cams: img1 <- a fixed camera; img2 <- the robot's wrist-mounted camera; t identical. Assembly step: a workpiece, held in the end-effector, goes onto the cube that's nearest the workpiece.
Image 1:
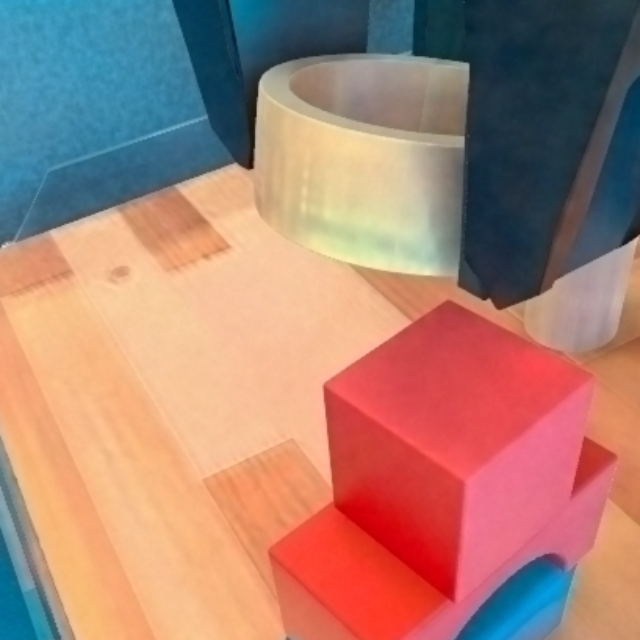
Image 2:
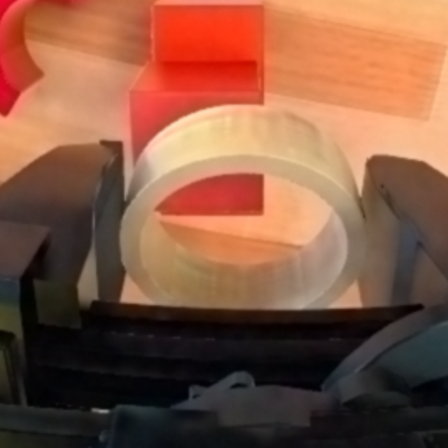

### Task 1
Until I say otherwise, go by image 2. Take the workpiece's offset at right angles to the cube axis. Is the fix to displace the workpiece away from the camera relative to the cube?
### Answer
Yes
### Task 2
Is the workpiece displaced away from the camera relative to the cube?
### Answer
No
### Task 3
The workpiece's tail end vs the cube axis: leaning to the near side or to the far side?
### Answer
far side
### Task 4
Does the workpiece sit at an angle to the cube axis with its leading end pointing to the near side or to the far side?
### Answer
near side
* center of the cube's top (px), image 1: [456, 377]
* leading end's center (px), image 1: [404, 209]
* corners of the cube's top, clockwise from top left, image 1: [319, 382], [448, 294], [600, 372], [465, 482]
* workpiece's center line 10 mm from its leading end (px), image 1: [417, 132]
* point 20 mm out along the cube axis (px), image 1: [461, 264]
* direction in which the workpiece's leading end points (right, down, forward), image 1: [-0.07, 0.78, 0.62]
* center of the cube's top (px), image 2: [196, 155]
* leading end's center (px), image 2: [243, 199]
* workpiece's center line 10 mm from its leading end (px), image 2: [243, 235]
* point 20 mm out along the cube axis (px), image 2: [190, 191]
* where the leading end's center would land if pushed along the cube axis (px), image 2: [241, 153]
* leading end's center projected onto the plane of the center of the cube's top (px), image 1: [407, 350]
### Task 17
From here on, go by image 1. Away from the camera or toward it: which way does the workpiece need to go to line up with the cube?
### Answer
toward
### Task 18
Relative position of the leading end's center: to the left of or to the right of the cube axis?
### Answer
left
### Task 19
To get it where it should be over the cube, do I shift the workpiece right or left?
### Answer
right
